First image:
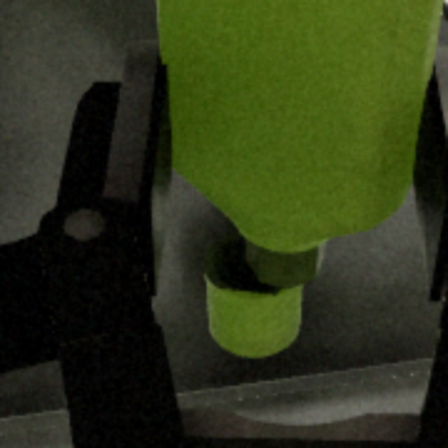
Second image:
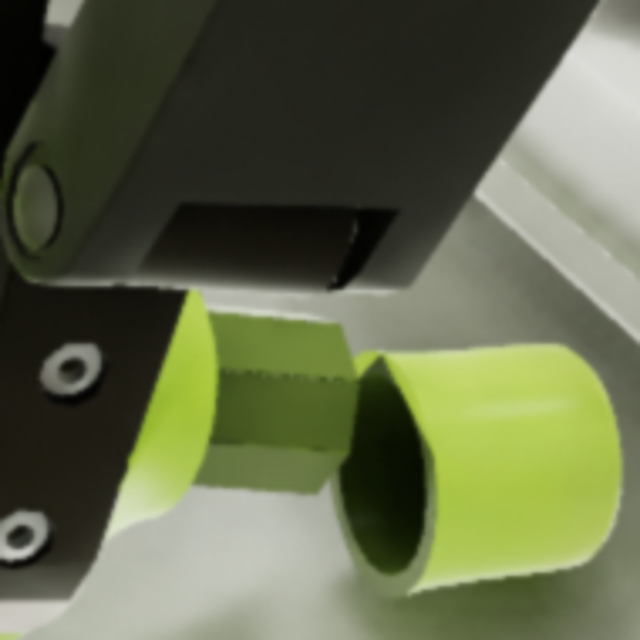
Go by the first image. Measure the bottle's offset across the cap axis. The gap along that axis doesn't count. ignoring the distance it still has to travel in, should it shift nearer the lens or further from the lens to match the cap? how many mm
further from the lens, 3.2 mm

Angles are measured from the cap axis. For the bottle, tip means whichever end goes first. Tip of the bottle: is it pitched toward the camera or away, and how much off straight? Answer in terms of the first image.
Away, 11.1°

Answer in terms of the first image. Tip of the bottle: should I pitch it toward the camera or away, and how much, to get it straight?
Toward, 11.1°

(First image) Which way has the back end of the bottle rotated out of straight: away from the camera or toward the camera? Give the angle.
Toward the camera, 11.1°

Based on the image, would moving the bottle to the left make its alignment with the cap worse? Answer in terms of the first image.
No

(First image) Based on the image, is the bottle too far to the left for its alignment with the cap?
No
